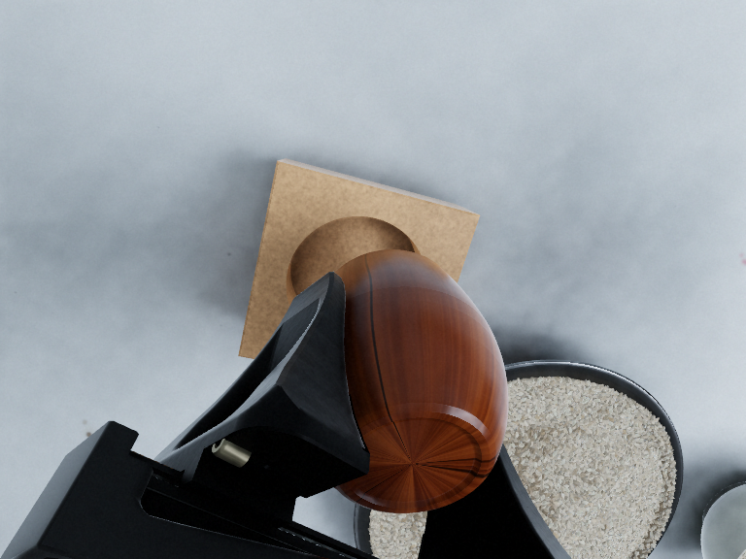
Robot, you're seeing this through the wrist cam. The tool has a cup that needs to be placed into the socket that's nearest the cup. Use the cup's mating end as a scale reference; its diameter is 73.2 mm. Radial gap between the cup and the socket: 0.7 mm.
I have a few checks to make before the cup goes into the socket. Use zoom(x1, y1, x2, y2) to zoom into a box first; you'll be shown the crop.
zoom(130, 50, 570, 490)
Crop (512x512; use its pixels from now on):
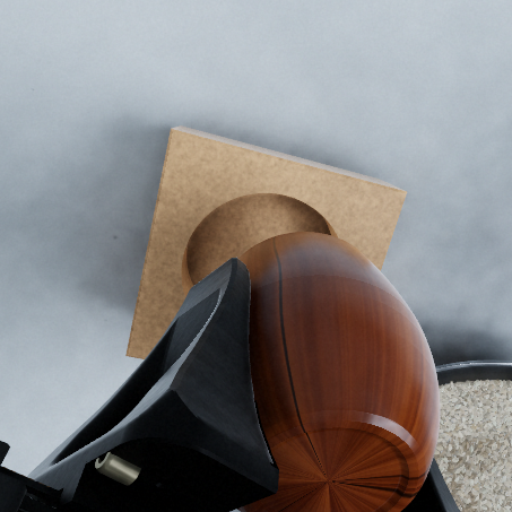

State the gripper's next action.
Swing the cup's back end 5° right and 12° towards the camera, pivoting on its leading end. Shift the cup 11.3 mm left and 4.2 mm towards the camera. Then push it straight in.
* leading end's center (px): (300, 302)
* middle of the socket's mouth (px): (264, 275)
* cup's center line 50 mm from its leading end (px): (314, 394)
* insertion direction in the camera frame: [-0.10, -0.30, 0.95]
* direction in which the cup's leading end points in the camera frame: [-0.06, -0.50, 0.87]
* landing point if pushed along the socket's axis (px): (291, 276)
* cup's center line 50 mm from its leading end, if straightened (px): (322, 364)
